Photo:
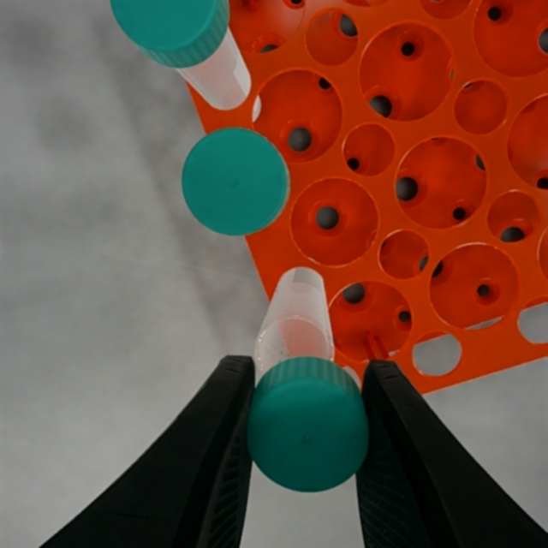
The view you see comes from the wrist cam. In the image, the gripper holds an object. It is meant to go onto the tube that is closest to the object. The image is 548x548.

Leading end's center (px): (307, 409)
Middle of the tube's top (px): (294, 352)
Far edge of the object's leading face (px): (304, 460)
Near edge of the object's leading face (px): (309, 355)
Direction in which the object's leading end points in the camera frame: [0.08, -0.16, 0.98]
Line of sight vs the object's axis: 26°
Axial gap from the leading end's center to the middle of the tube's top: 8.4 mm
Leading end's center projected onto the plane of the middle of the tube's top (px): (307, 390)
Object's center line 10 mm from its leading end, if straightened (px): (307, 436)
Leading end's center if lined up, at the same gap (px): (292, 367)

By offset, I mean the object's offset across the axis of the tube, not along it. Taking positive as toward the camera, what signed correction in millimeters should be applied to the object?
+8.2 mm

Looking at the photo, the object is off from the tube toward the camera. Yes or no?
No
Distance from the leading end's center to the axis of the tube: 8.7 mm
